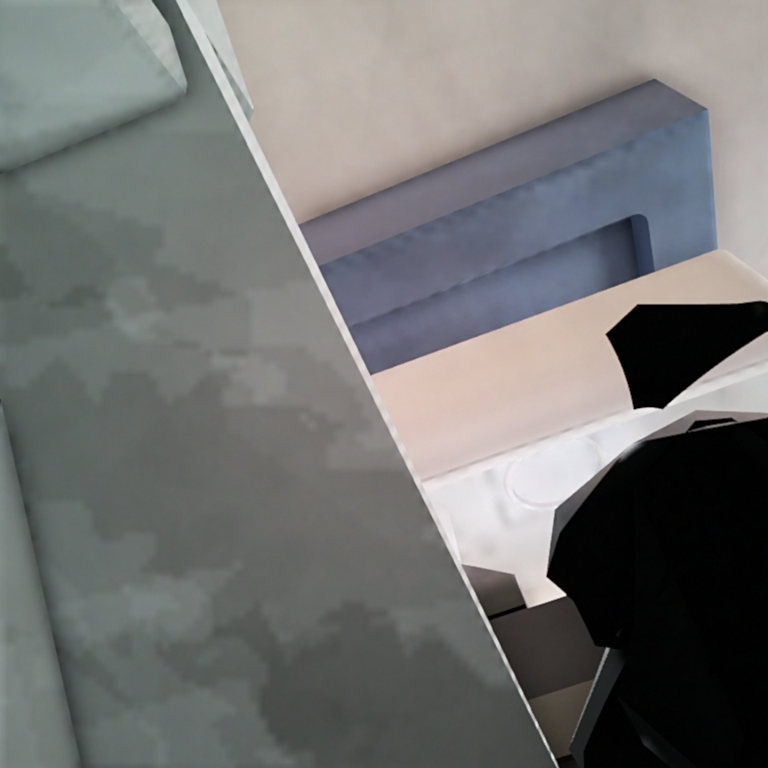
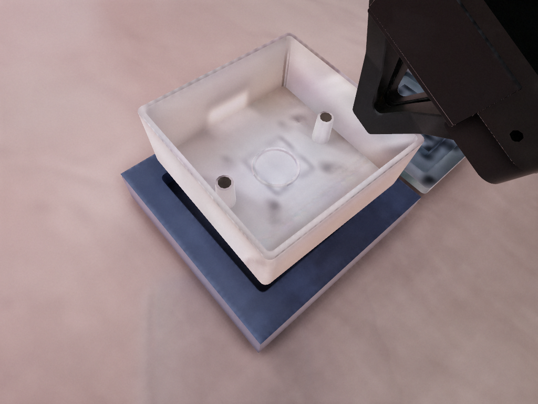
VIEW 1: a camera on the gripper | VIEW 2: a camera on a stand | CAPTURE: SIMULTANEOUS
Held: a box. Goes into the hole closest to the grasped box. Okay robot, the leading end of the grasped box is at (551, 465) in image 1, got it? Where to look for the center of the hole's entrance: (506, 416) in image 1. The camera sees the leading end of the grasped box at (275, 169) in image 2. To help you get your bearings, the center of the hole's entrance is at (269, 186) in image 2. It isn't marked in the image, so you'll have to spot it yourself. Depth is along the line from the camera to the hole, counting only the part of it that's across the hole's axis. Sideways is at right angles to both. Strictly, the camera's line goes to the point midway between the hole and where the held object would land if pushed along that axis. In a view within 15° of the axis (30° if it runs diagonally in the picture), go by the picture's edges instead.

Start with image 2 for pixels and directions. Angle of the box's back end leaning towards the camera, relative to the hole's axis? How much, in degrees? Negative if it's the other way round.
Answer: 0.3
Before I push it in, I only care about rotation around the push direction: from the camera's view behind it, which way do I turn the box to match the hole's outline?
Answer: Counterclockwise
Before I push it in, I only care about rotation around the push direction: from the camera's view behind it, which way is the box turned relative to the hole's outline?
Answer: Clockwise
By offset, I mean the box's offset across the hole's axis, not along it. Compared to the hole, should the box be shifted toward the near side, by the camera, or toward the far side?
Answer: Toward the far side, 8.0 mm.
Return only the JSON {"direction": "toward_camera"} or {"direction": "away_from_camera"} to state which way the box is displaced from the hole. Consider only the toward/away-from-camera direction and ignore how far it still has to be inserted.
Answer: {"direction": "toward_camera"}
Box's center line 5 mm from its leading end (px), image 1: (559, 481)
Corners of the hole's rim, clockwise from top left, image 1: (284, 351), (646, 209), (681, 467), (405, 564)
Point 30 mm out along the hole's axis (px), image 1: (542, 497)
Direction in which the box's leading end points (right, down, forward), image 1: [-0.15, -0.59, 0.79]
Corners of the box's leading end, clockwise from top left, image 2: (154, 157), (283, 83), (396, 181), (264, 288)
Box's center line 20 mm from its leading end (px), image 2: (278, 143)
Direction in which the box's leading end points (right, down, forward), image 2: [-0.05, 0.50, 0.87]
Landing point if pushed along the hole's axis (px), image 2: (271, 198)
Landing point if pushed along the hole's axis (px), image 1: (516, 391)
